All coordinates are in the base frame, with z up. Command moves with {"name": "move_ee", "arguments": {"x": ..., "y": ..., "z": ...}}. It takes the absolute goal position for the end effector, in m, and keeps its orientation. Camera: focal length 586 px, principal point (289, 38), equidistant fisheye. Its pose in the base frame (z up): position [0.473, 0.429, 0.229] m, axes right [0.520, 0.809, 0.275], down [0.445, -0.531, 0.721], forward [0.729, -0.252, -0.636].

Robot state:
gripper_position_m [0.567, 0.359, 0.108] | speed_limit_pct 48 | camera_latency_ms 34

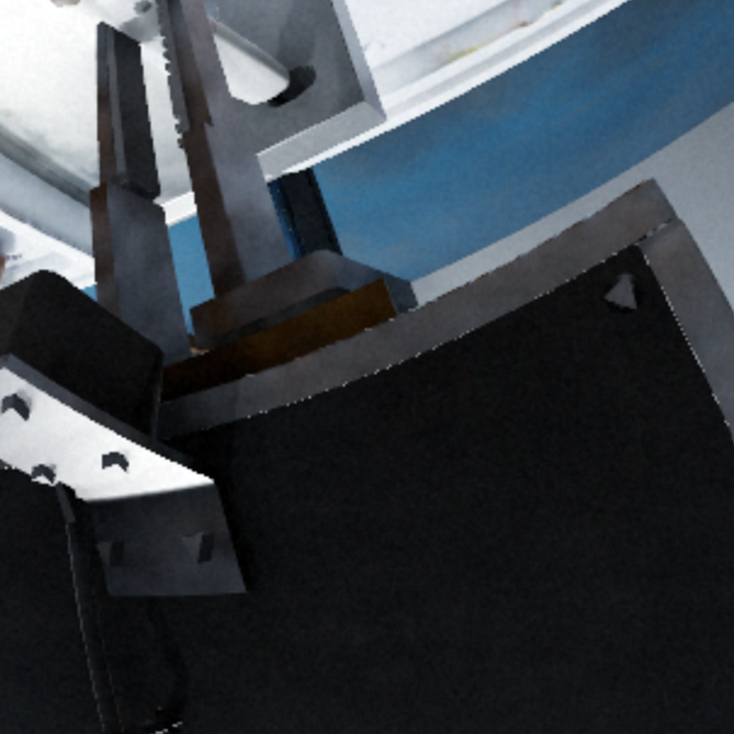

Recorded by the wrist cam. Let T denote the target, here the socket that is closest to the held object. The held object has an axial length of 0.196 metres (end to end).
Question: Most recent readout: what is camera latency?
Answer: 34 ms

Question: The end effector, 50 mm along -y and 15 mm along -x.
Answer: {"name": "move_ee", "arguments": {"x": 0.552, "y": 0.309, "z": 0.108}}

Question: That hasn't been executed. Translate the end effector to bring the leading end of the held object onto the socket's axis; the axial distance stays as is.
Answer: {"name": "move_ee", "arguments": {"x": 0.567, "y": 0.364, "z": 0.107}}
